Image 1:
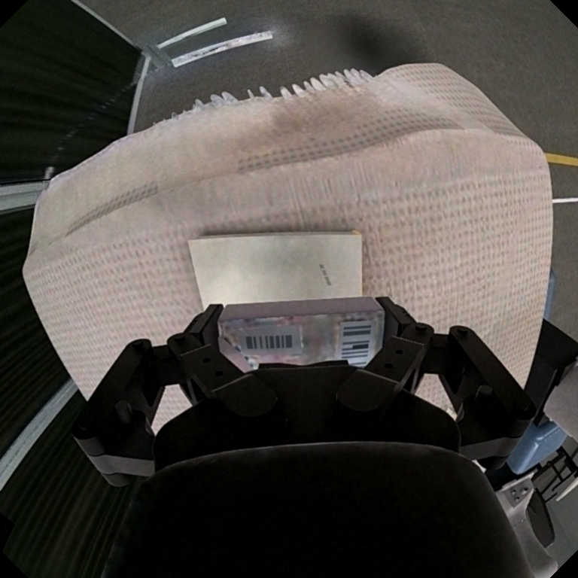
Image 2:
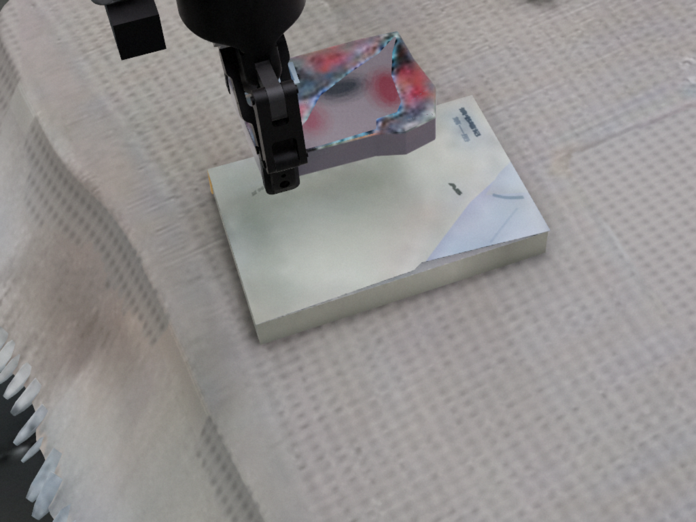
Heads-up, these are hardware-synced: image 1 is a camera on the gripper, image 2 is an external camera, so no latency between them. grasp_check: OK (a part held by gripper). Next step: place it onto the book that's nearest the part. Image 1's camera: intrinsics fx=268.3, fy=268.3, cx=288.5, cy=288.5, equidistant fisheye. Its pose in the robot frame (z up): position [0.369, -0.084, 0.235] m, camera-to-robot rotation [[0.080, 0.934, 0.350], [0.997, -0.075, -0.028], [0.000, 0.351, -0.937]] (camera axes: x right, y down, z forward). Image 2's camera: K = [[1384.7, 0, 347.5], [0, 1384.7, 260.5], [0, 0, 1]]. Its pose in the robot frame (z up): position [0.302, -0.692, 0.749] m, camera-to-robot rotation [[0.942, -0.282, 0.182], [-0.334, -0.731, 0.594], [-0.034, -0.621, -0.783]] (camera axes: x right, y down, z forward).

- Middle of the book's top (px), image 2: (370, 201)
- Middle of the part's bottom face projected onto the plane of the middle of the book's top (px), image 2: (343, 196)
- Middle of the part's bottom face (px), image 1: (298, 385)
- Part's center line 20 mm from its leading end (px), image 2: (337, 98)

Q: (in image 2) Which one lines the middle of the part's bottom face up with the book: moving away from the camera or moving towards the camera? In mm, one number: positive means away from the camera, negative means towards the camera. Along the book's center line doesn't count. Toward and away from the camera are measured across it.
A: -6

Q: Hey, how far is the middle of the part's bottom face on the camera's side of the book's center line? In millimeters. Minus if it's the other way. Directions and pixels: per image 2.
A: -6
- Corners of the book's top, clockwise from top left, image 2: (197, 171), (472, 94), (553, 233), (256, 323)
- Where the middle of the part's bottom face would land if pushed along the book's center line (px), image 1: (295, 330)
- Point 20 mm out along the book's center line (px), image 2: (369, 182)

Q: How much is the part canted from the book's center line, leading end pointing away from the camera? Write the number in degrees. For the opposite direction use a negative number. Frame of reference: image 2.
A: -1

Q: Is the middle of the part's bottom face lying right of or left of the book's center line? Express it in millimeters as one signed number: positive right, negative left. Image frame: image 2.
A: -18

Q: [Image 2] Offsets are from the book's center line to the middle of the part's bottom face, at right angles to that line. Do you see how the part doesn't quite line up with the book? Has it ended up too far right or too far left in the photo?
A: It's ended up too far left.

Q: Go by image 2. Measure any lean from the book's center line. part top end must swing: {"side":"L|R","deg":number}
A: {"side":"R","deg":2}

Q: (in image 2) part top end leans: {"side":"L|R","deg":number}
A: {"side":"L","deg":2}
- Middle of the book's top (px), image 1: (284, 345)
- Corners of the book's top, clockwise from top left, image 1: (188, 241), (362, 226), (354, 415), (232, 422)
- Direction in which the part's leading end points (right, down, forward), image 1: [-0.02, -0.33, 0.94]
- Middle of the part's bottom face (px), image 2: (339, 120)
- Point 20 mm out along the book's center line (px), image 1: (284, 358)

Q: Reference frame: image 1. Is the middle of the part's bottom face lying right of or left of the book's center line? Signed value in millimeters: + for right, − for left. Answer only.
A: 10

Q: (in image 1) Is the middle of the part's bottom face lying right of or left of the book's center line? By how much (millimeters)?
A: Right, 10 mm
